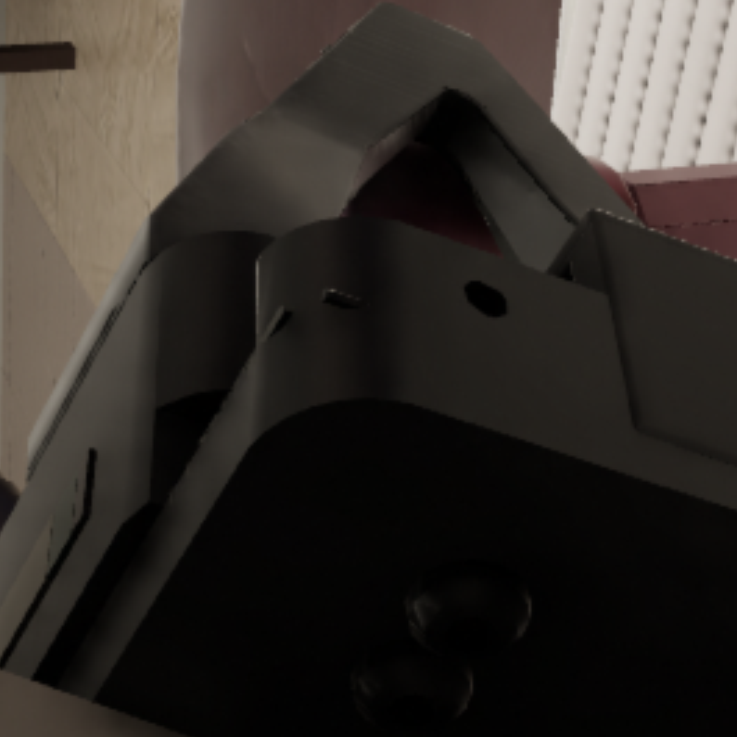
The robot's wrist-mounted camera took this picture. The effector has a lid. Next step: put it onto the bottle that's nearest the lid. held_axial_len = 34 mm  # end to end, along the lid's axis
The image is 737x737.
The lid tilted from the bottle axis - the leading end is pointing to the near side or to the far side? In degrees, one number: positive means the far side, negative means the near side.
12.4
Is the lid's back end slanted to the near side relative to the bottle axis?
Yes
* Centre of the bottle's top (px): (618, 233)
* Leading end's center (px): (589, 236)
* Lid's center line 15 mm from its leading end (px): (469, 224)
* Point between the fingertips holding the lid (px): (375, 127)
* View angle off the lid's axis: 50.9 degrees
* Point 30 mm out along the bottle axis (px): (341, 260)
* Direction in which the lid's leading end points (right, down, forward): [0.83, 0.12, 0.55]
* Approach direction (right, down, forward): [0.92, -0.06, 0.38]
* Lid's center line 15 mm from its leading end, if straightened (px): (453, 250)
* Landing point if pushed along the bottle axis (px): (619, 234)
